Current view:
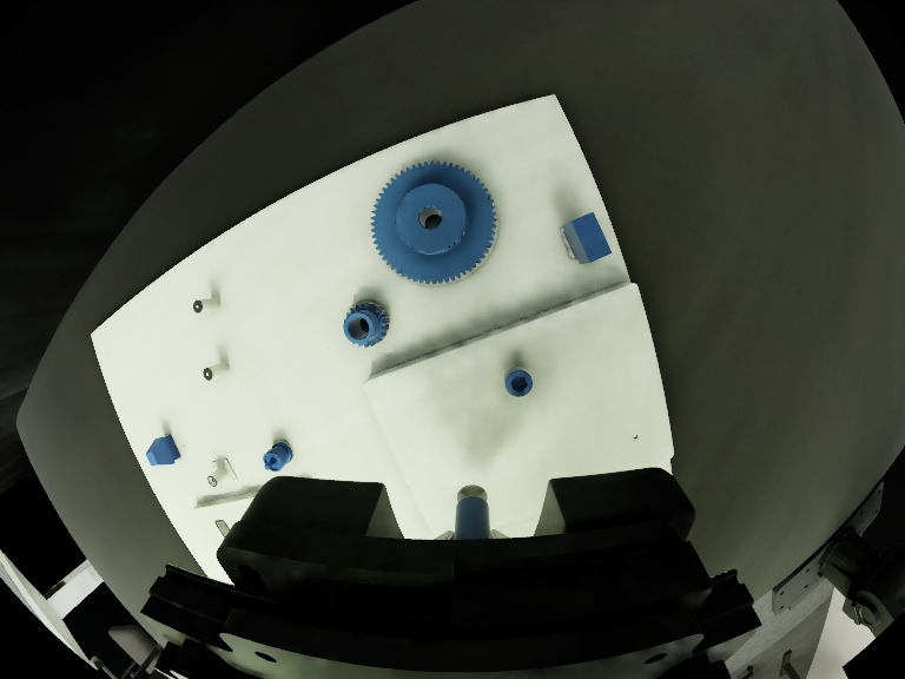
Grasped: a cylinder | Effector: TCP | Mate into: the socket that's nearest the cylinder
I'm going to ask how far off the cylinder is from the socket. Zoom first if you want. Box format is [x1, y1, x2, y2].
[390, 430, 520, 560]
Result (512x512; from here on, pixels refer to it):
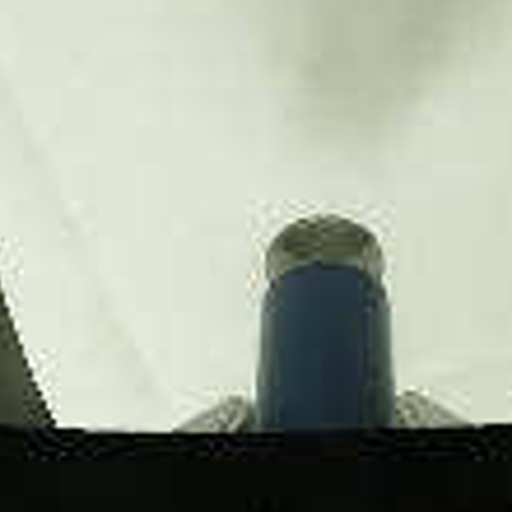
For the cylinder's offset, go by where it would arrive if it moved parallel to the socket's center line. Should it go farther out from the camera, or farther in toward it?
Farther out from the camera, 9 mm.
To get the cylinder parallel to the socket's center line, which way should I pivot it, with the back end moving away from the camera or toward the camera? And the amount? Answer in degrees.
toward, 6.5°
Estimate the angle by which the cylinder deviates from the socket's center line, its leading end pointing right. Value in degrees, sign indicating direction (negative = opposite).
0.4
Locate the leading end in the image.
[325, 308]
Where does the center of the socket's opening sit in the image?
[324, 266]
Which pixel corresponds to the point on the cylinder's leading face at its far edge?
[325, 354]
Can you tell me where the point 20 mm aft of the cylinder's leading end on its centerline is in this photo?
[324, 421]
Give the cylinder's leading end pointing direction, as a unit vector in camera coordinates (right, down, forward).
[0.05, -0.26, 0.96]
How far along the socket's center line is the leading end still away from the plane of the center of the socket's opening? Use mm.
24 mm
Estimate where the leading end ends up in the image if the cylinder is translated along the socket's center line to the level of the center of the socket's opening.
[324, 209]
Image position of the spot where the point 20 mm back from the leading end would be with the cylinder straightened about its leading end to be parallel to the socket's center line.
[325, 406]
